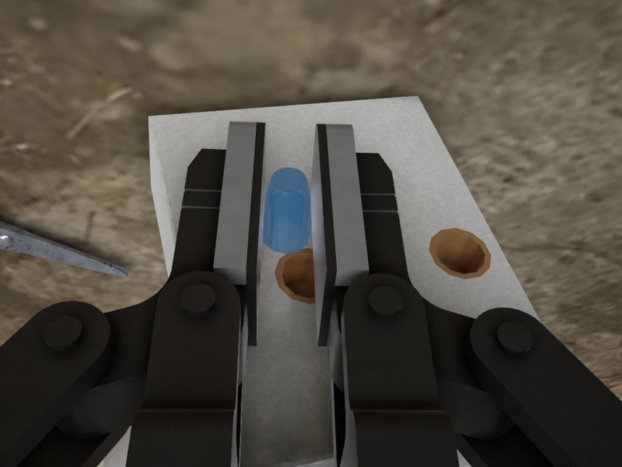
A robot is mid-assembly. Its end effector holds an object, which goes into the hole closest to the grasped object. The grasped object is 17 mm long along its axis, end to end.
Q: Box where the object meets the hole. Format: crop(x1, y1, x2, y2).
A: crop(200, 180, 400, 380)
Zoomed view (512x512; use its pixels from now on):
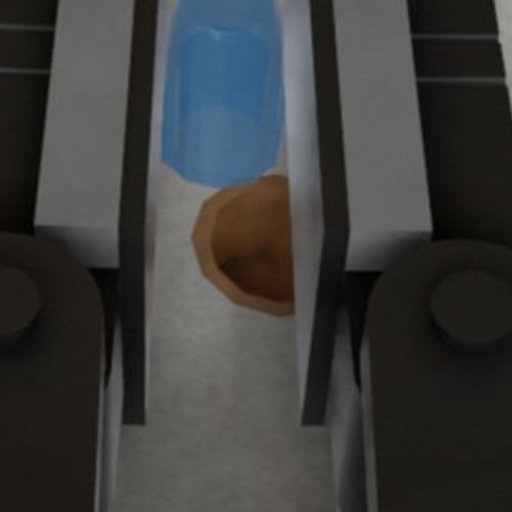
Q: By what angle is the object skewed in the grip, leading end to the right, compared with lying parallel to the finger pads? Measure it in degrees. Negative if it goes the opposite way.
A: -1
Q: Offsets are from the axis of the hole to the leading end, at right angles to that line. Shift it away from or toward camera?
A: Toward
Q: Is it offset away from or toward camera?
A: Away
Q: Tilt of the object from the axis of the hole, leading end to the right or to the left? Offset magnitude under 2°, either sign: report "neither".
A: Right
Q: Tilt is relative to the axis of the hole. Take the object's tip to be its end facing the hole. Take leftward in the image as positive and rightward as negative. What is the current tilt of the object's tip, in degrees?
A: -5°
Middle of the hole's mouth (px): (278, 243)
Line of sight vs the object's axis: 41°
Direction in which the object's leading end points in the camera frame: [-0.07, 0.66, 0.75]
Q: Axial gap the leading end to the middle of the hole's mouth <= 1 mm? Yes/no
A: No
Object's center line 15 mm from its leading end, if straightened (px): (241, 23)
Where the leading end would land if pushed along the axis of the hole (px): (210, 188)
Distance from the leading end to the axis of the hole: 8.2 mm
